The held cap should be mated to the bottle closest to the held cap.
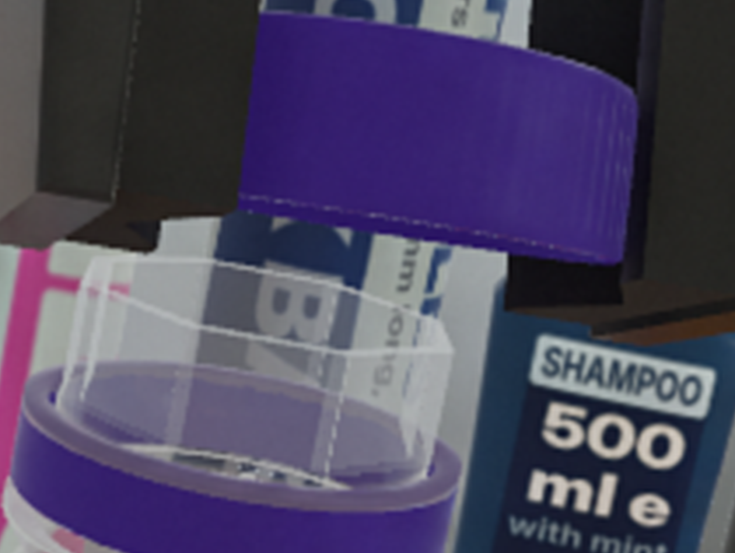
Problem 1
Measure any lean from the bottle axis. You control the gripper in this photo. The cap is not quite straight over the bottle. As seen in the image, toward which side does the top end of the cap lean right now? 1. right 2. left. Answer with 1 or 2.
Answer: 2
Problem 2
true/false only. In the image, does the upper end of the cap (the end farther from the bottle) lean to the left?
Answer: true
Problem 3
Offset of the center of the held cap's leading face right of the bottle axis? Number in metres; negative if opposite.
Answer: 0.0069
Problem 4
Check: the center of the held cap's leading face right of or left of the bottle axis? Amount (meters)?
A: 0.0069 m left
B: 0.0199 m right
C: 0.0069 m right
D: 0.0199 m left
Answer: C
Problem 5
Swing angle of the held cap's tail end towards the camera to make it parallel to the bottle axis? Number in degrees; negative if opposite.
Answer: 10
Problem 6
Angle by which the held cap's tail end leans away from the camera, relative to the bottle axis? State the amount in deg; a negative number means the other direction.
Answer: 10
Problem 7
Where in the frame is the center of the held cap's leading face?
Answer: (384, 227)
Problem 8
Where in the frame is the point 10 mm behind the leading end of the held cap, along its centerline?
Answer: (407, 83)
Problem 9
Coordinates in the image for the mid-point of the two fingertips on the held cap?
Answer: (386, 253)
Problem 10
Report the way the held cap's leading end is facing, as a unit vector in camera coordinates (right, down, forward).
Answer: [-0.16, 0.99, -0.01]
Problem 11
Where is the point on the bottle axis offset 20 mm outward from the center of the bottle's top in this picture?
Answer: (322, 18)
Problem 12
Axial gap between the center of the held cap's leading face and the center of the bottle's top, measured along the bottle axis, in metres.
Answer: 0.0069 m
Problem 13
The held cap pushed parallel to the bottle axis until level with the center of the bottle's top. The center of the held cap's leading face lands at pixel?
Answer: (365, 323)
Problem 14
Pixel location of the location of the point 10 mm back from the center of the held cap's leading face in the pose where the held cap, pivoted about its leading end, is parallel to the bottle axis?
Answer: (413, 84)
